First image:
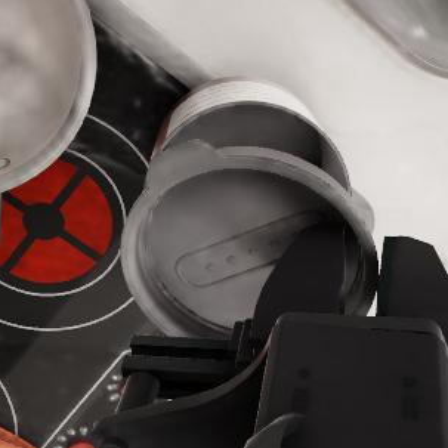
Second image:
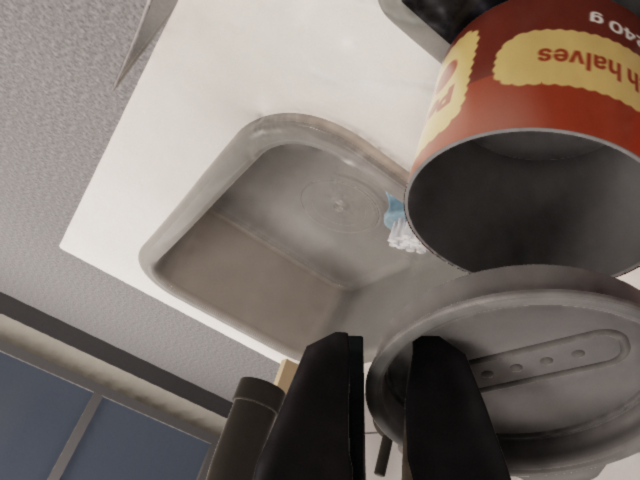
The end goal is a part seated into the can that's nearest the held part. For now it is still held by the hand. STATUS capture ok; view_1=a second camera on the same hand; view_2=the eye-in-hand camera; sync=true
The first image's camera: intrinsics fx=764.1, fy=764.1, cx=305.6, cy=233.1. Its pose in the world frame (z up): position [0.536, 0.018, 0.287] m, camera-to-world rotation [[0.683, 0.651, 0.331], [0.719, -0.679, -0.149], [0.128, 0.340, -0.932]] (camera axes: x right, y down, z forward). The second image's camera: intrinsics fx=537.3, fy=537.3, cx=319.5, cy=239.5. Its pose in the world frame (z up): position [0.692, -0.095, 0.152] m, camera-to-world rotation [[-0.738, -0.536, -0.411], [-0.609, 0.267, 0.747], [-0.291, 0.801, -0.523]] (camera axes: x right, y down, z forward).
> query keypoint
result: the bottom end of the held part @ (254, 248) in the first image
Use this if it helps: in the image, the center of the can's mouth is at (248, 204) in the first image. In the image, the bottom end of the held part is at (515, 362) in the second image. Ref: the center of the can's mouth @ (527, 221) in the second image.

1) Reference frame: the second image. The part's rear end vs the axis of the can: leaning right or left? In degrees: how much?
13.7 degrees right

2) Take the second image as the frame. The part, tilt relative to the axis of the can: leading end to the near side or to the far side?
Far side

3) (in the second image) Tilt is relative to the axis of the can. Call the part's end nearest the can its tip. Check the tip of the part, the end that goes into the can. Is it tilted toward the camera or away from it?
Away from it

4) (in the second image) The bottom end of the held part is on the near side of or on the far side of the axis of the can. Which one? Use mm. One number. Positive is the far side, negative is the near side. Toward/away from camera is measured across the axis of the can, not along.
+1
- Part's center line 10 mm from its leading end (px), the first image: (248, 271)
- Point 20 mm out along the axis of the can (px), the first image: (252, 225)
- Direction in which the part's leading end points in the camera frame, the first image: [0.09, -0.56, 0.82]
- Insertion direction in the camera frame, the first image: [-0.13, -0.34, 0.93]
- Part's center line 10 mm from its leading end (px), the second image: (523, 401)
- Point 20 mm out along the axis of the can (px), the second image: (519, 285)
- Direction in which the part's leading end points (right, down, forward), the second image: [0.10, -0.66, 0.75]
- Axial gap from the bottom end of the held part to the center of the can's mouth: 40 mm
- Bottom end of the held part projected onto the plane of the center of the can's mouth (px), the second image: (530, 222)
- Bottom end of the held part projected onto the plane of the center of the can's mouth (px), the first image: (245, 203)
